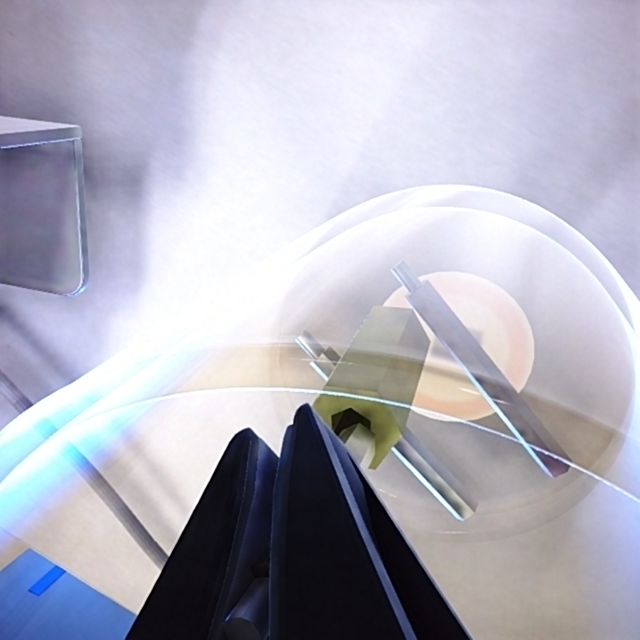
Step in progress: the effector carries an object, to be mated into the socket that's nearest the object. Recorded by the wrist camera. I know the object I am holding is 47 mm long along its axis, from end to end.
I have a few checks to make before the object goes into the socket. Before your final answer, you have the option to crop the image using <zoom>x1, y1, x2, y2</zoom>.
<zoom>330, 380, 440, 490</zoom>
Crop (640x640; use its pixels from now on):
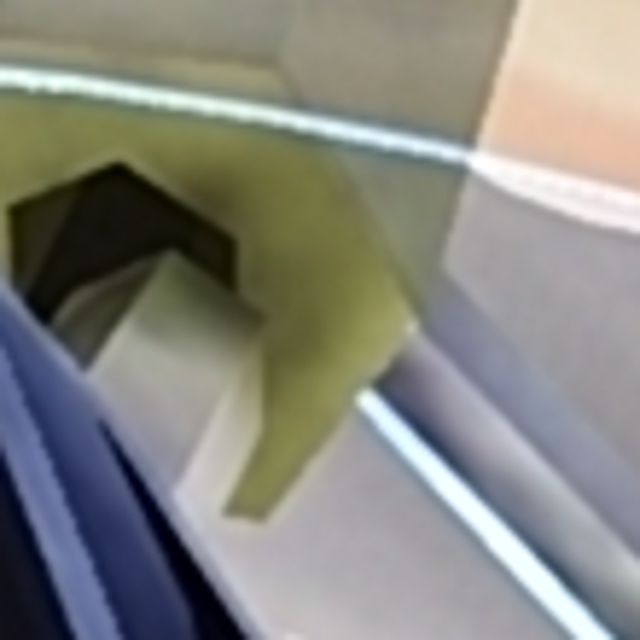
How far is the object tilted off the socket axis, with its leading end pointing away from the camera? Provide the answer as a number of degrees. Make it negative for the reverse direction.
15
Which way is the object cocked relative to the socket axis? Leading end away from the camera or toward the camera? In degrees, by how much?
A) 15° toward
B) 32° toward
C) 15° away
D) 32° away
C
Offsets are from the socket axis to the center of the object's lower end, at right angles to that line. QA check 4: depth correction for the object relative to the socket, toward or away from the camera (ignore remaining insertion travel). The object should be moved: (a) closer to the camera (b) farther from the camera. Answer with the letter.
a
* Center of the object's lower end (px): (167, 359)
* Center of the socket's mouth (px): (122, 283)
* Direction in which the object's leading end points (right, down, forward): [0.23, -0.09, 0.97]
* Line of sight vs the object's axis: 19°
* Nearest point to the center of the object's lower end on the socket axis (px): (110, 308)
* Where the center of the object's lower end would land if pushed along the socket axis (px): (177, 333)
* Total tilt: 15°
